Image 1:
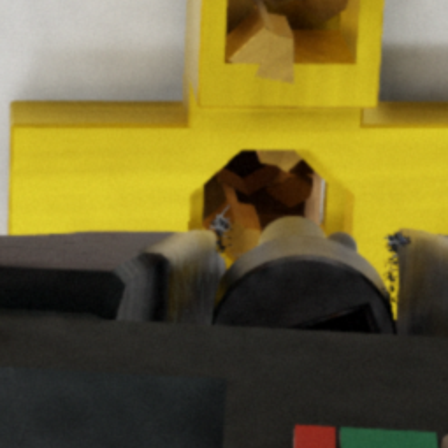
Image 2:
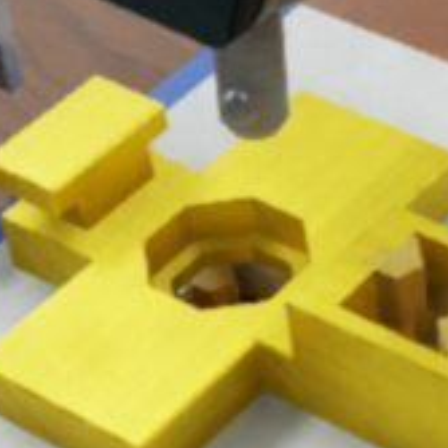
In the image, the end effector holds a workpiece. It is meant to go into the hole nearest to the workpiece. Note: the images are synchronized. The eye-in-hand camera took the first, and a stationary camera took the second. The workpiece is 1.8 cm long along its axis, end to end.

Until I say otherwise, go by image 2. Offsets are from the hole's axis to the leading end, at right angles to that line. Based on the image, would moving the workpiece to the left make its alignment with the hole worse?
No
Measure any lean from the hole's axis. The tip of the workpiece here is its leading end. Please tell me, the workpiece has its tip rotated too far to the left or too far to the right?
Too far to the left.
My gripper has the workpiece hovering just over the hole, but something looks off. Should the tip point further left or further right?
Further right.
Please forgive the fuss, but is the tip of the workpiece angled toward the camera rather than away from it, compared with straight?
Yes
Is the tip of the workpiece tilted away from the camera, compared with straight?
No
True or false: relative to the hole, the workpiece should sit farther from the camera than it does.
True
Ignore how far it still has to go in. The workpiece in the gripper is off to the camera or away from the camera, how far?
To the camera, 3.7 mm.
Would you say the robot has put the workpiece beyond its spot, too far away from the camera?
No
